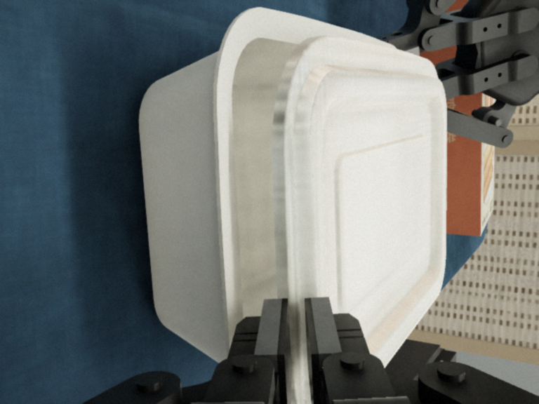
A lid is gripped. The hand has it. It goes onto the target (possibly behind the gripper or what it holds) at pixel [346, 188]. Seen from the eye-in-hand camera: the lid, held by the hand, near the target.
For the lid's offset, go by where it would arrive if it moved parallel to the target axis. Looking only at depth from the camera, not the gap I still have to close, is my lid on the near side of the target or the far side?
It's on the far side.

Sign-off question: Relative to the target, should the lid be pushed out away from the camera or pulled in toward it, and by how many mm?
In toward the camera, 10.8 mm

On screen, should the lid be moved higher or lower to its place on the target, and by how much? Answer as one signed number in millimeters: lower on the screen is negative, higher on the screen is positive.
+7.5 mm
